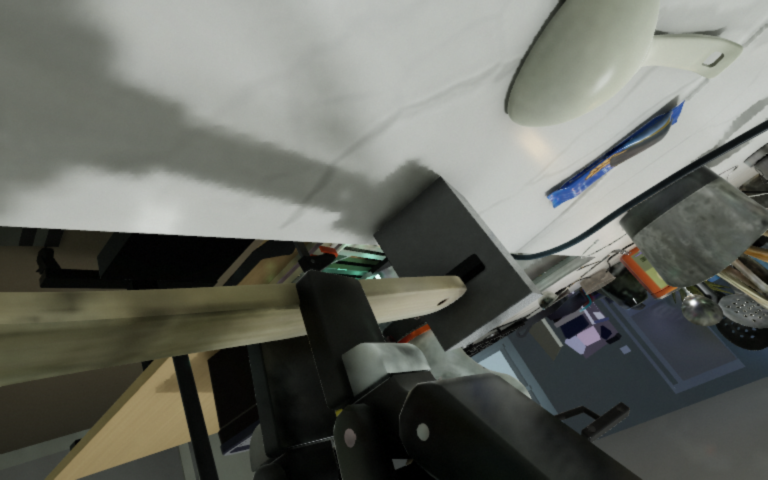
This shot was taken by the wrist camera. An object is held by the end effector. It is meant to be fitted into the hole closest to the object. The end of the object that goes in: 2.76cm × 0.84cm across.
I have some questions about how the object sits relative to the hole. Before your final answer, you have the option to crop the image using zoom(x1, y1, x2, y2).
zoom(380, 210, 550, 380)
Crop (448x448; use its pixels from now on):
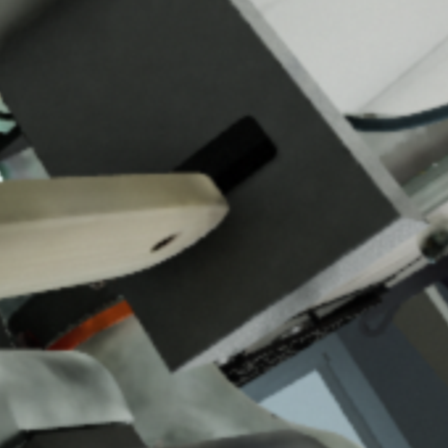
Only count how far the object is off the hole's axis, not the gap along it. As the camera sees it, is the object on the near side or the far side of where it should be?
the far side
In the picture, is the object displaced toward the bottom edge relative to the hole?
Yes
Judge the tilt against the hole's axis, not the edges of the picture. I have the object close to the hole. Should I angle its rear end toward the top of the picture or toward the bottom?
Top
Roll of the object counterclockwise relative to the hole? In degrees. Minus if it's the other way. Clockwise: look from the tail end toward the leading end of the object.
-1
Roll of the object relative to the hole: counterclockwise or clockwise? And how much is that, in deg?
Clockwise, 1 degree
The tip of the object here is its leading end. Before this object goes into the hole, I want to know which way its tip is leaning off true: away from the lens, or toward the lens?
Toward the lens
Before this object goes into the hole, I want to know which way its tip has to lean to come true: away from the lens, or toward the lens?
Away from the lens
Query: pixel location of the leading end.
(193, 221)
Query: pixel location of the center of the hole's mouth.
(209, 173)
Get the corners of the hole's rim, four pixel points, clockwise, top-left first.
(142, 192), (249, 111), (280, 153), (170, 234)
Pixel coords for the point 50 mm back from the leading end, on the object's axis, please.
(79, 231)
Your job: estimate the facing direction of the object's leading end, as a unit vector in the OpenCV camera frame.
[0.56, 0.09, 0.82]
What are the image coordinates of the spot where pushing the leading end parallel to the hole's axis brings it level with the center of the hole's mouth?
(197, 222)
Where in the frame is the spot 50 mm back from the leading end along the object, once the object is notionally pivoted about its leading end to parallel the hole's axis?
(101, 212)
